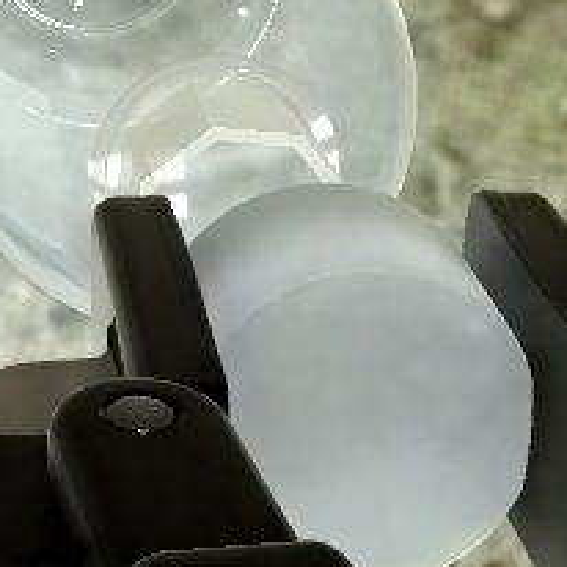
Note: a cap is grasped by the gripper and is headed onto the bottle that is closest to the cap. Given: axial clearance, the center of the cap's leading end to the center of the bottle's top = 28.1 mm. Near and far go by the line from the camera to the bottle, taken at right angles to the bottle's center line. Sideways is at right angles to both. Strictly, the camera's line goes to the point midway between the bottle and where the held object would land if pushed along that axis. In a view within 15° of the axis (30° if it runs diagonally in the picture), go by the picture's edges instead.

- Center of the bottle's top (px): (242, 233)
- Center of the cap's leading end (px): (315, 336)
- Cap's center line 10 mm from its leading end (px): (340, 388)
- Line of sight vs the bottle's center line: 23 degrees
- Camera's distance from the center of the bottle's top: 19.7 cm
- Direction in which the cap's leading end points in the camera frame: [-0.01, -0.26, 0.97]
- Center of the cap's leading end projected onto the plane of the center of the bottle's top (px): (260, 223)
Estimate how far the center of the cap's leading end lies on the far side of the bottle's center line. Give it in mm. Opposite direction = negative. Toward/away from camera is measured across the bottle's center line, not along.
-0.2
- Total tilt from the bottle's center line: 1 degree
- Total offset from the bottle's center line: 2.1 mm
